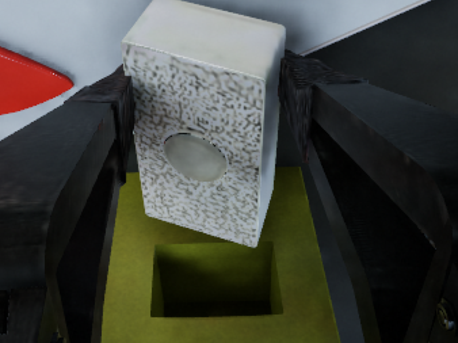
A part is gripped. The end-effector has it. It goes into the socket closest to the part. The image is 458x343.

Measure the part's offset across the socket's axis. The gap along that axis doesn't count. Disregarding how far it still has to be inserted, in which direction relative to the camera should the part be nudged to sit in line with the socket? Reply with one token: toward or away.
toward

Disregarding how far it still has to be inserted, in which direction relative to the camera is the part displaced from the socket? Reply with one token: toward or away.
away

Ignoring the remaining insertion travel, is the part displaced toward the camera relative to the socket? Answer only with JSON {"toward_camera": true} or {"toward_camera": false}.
{"toward_camera": false}

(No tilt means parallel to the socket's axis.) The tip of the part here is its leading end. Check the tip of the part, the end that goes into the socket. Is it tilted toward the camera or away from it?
Away from it

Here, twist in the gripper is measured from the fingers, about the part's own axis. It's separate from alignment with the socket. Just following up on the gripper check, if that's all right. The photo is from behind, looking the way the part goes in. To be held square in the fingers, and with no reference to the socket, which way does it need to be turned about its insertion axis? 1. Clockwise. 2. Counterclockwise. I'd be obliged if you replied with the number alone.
2

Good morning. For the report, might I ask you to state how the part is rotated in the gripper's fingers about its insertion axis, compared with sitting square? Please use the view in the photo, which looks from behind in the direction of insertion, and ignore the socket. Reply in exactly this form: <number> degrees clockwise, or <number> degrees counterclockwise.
22.8 degrees clockwise

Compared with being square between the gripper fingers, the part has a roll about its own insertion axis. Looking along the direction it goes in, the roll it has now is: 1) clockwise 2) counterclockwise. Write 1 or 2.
1

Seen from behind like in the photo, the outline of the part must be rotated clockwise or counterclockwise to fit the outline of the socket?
counterclockwise

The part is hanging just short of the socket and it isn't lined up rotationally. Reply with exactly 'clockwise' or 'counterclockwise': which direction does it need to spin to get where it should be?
counterclockwise
